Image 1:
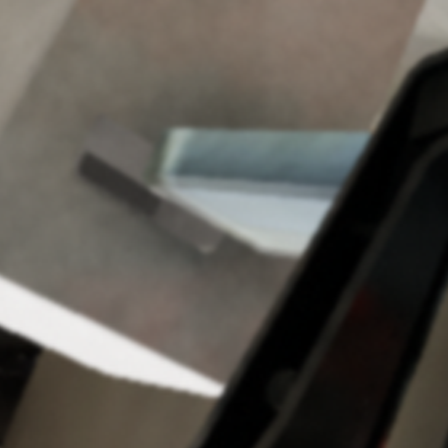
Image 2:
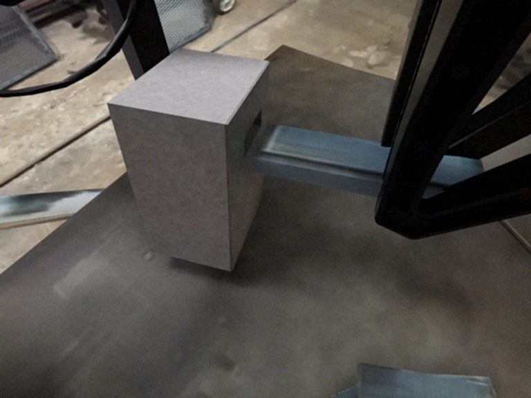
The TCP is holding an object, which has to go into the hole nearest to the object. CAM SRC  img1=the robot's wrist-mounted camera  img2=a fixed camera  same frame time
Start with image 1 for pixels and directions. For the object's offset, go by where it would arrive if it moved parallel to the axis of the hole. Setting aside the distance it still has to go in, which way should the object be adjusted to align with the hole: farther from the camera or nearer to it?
Nearer

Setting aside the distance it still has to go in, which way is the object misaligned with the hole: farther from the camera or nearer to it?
Farther

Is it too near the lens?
No

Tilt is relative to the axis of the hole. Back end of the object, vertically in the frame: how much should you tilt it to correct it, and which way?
2°, up

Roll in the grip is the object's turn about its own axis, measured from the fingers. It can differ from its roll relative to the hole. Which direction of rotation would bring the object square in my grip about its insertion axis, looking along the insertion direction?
Counterclockwise
